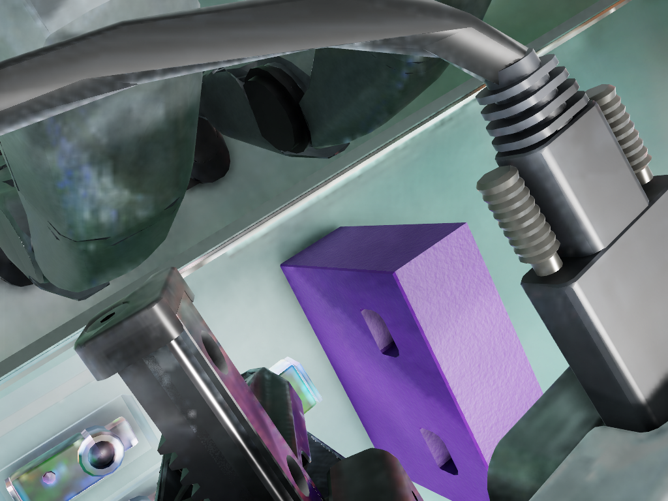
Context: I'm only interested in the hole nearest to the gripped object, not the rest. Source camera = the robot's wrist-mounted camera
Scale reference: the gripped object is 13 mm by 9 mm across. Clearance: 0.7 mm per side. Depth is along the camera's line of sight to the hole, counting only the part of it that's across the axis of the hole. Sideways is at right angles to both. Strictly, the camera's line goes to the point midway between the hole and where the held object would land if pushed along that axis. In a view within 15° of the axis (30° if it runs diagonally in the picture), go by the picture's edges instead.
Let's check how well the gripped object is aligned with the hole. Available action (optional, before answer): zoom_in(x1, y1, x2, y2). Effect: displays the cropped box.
zoom_in(260, 220, 450, 410)
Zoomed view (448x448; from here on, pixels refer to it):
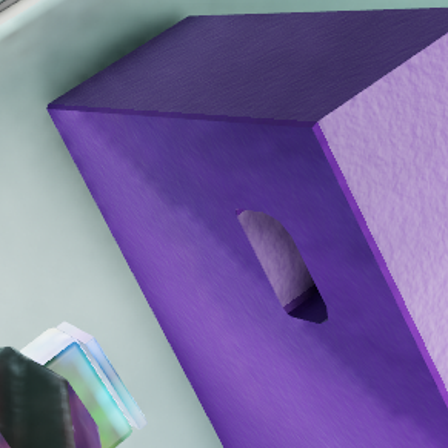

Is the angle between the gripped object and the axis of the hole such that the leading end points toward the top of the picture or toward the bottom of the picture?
up

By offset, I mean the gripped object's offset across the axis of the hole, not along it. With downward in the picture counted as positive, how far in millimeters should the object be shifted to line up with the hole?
+2 mm

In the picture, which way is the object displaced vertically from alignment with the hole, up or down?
Up

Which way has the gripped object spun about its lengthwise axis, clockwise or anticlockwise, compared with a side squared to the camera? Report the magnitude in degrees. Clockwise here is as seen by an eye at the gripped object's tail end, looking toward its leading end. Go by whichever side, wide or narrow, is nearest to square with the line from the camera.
clockwise, 25°

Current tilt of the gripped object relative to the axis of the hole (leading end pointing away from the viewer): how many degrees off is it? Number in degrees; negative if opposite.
-5

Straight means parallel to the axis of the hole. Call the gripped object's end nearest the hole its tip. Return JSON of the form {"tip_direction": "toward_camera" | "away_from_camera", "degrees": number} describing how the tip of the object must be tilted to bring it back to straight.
{"tip_direction": "away_from_camera", "degrees": 5}

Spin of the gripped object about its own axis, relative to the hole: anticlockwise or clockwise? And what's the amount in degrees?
clockwise, 3°
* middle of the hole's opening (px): (284, 267)
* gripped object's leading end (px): (106, 371)
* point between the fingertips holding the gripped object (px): (17, 429)
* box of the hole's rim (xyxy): [235, 209, 327, 323]
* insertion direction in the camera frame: [0.77, -0.50, 0.40]
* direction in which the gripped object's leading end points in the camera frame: [0.76, -0.56, 0.32]
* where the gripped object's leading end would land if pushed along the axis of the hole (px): (275, 250)
